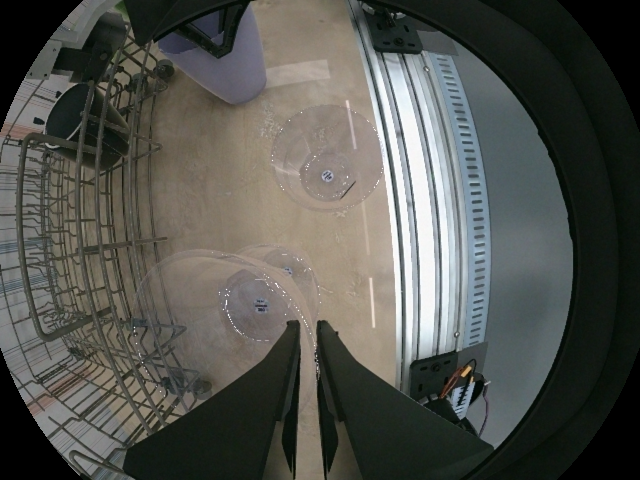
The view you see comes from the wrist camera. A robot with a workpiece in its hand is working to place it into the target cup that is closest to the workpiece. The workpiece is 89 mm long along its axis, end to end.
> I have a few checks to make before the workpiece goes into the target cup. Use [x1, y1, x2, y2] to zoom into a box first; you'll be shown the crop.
[110, 190, 390, 470]
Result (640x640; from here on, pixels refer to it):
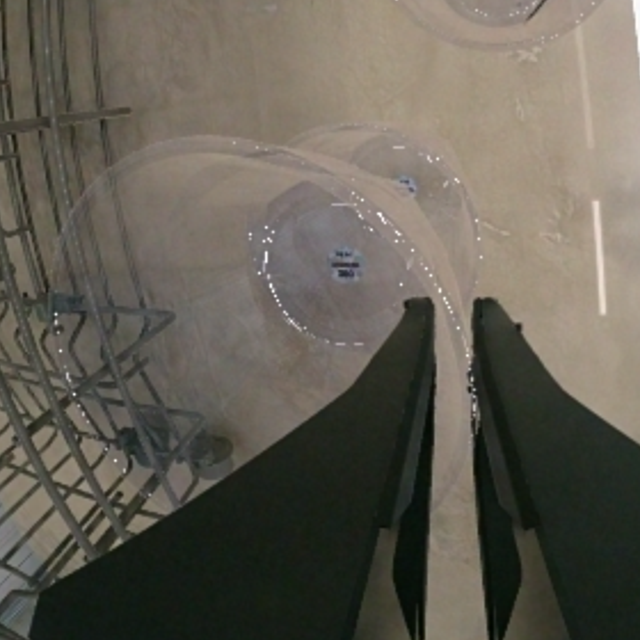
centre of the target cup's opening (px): (356, 247)
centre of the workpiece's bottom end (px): (347, 262)
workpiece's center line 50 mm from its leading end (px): (298, 312)
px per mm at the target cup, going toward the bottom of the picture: 2.8
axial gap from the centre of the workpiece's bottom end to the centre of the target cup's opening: 6 mm
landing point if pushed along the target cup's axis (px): (352, 255)
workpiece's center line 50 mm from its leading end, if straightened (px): (290, 334)
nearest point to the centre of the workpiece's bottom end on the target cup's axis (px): (351, 253)
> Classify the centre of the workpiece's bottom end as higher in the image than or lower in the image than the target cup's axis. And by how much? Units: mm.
lower, 3 mm
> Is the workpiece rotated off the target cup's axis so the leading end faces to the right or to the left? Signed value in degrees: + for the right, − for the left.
-3
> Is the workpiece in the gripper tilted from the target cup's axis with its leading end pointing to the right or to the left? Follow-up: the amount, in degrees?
left, 3°
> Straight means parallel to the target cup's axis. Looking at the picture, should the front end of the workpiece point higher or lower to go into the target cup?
higher
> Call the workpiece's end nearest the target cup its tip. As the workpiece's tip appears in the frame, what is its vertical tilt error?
Tip tilted down
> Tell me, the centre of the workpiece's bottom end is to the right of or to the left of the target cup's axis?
left
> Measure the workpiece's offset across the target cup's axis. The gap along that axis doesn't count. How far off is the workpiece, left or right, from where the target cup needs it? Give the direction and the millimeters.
2 mm left
